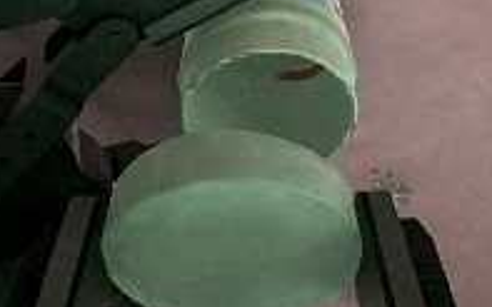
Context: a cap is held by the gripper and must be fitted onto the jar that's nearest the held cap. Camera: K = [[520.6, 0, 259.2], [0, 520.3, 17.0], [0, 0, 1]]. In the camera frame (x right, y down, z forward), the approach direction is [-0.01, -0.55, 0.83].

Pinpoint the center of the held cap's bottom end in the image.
[232, 209]
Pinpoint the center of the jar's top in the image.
[267, 119]
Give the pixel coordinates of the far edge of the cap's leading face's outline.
[234, 274]
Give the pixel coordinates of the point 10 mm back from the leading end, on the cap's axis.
[231, 250]
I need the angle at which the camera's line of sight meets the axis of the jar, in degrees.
45
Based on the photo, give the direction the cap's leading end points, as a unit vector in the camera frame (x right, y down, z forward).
[-0.02, -0.56, 0.83]
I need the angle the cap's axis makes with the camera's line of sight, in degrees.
54
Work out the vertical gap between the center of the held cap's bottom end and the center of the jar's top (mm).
21.5
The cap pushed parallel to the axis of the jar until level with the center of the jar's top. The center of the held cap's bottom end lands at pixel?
[234, 139]
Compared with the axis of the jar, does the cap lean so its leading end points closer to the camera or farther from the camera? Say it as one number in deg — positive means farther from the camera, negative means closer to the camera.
0
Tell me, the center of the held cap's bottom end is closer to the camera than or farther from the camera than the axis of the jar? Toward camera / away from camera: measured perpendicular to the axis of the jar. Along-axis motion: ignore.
farther
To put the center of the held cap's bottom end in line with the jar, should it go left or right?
right
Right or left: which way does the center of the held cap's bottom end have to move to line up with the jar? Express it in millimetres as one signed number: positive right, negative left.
8.5
